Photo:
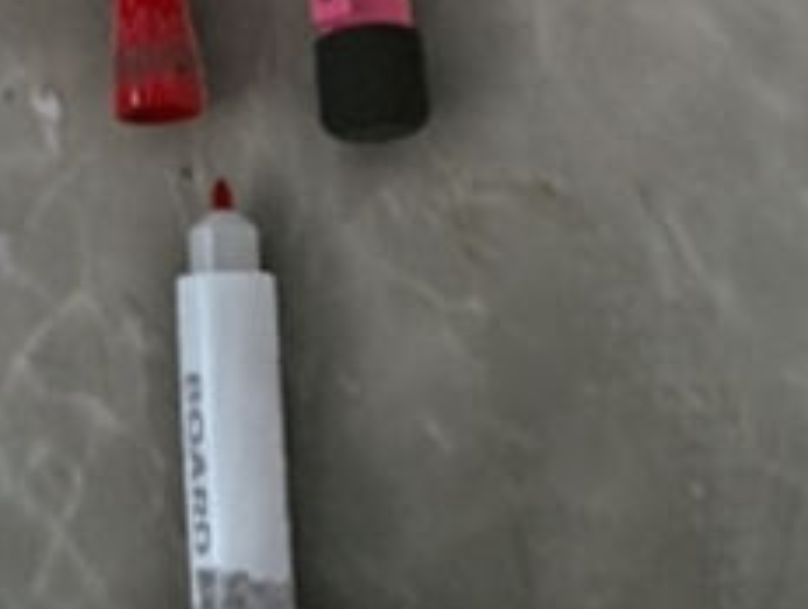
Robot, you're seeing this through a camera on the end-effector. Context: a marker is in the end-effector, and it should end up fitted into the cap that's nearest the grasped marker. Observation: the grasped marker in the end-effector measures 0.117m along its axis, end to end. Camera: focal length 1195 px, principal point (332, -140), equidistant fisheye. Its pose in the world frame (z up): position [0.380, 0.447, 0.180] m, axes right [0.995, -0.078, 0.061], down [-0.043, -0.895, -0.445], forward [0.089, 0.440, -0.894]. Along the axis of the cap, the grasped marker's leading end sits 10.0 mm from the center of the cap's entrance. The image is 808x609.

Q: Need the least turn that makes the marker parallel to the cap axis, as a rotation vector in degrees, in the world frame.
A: [1, 0, 4]
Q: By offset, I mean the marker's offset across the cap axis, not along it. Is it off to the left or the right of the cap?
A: right
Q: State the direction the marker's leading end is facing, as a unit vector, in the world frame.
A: [0.01, 1.00, -0.01]
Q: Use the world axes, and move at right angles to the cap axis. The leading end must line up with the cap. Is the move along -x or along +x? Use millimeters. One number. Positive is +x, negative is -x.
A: -7.9
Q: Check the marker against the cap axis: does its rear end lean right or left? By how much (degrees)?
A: 4 degrees left
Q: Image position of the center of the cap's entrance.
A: (160, 114)
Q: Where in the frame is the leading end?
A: (221, 177)
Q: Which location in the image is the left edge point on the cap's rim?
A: (117, 118)
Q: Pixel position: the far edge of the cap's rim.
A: (162, 124)
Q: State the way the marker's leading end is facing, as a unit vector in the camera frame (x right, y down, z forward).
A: [-0.07, -0.89, 0.45]
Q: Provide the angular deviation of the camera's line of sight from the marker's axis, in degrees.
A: 78
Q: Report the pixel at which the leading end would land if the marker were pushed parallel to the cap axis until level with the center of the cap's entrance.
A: (213, 112)
